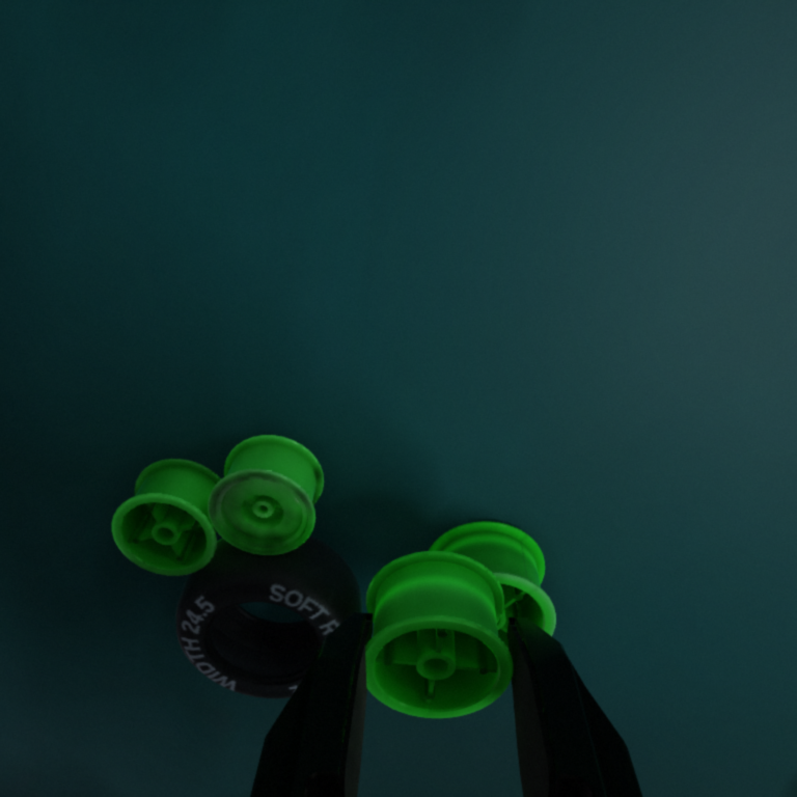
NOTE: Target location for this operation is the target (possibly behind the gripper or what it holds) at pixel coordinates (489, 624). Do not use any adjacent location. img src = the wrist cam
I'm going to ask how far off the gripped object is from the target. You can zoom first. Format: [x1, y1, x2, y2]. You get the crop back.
[200, 390, 600, 790]
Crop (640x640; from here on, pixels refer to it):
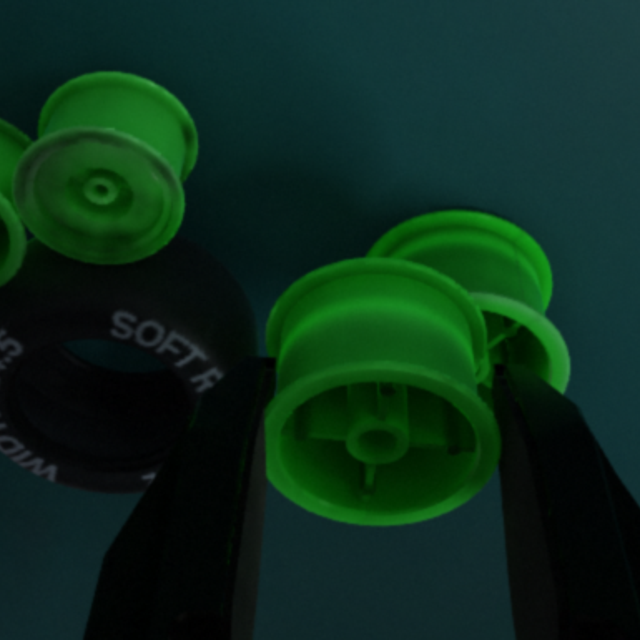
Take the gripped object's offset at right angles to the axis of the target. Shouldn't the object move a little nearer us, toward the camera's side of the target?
No
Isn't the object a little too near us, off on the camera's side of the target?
Yes
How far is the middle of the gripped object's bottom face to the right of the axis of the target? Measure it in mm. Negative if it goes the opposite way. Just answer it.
-13.4
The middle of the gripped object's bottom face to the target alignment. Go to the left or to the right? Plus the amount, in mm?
Right, 13.4 mm
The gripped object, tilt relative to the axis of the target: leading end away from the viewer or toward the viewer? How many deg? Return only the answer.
Toward, 1.8 deg
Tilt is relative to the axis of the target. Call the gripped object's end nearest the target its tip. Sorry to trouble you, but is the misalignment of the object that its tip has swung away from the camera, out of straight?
No
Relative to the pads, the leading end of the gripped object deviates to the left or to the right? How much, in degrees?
Right, 0.1 deg
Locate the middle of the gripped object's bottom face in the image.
[375, 337]
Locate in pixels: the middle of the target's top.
[463, 374]
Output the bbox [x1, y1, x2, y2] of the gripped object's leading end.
[265, 255, 486, 410]
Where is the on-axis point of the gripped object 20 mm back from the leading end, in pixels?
[377, 448]
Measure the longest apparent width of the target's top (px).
215 px
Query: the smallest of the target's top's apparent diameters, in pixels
152 px
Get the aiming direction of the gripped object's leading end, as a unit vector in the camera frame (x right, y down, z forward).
[0.03, -0.51, 0.86]
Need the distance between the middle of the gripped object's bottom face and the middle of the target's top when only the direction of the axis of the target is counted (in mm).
2.2 mm
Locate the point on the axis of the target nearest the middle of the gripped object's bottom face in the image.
[464, 385]
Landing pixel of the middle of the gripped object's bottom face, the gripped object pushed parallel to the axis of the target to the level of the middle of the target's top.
[375, 326]
